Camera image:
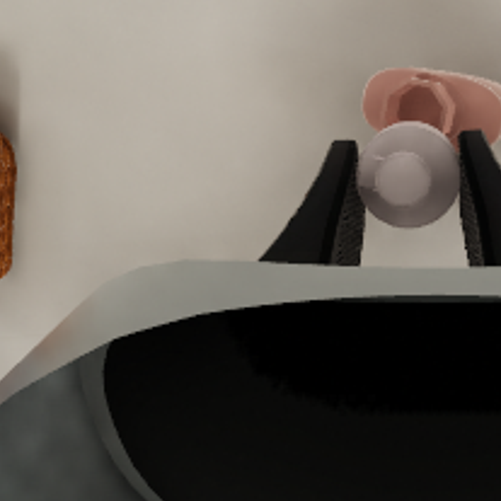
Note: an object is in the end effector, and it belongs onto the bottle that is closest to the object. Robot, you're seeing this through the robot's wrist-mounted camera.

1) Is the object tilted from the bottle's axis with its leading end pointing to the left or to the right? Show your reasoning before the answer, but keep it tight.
Leading end at (410, 168)
10 mm back along its center line: (408, 175)
If it were straight, that would be at (401, 174)
The difference has a component of 7.5 px to the right
At about 3.93 px/mm, that's 7.5 / 3.93 = 1.9 mm
Its back end leans asin(1.9 / 10) = 11° that way, so its leading end points to the left
Final answer: Left
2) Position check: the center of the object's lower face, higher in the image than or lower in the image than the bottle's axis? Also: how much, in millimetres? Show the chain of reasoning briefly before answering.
Leading end at (410, 168), bottle at (413, 112)
Gap along the axis ≈ 11.8 mm
Pushed straight on, it lands at (420, 162)
Its miss has a component of 50.1 px toward the bottom of the picture
Scale that way ≈ 3.5 px/mm
Offset = 50.1 / 3.5 = 14.3 mm
Final answer: Lower, 14.3 mm
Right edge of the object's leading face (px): (458, 168)
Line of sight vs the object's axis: 11°
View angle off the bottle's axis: 14°
